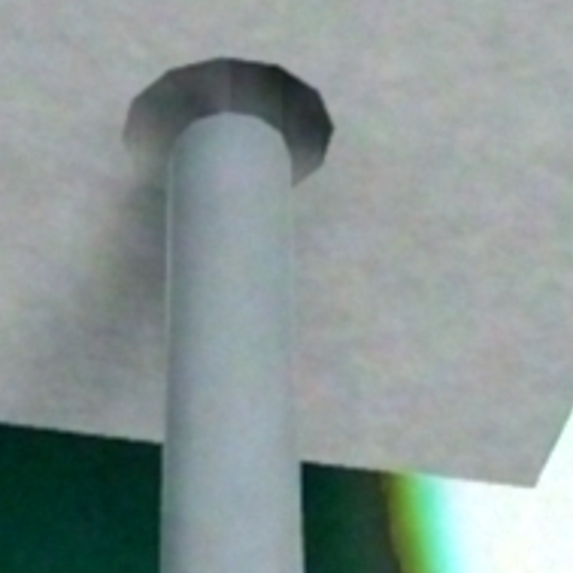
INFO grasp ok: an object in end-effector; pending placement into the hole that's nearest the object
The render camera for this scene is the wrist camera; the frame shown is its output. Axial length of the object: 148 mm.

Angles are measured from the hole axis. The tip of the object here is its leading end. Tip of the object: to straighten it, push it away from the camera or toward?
Toward
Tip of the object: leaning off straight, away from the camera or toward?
Away
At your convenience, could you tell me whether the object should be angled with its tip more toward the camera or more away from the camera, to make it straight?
Toward
